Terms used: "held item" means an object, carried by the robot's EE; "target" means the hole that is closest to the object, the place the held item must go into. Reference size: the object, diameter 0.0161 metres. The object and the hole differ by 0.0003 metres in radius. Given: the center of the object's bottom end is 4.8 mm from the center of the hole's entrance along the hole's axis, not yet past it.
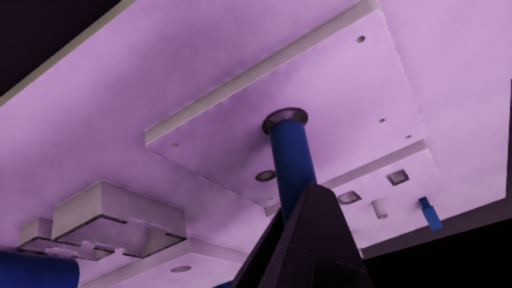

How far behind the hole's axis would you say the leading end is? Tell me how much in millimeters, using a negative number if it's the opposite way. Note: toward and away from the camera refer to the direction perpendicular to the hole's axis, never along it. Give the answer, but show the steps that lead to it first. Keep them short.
Leading end at (286, 128), hole at (284, 122)
Gap along the axis ≈ 4.8 mm
Pushed straight in, it lands at (283, 120)
Its miss has a component of 2.3 px toward the viewer
Scale that way ≈ 1.25 px/mm
Offset = 2.3 / 1.25 = 1.8 mm
Answer: -1.8
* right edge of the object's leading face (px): (304, 124)
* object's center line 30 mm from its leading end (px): (298, 189)
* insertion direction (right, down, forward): [-0.20, -0.82, 0.54]
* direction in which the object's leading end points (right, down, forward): [-0.11, -0.83, 0.54]
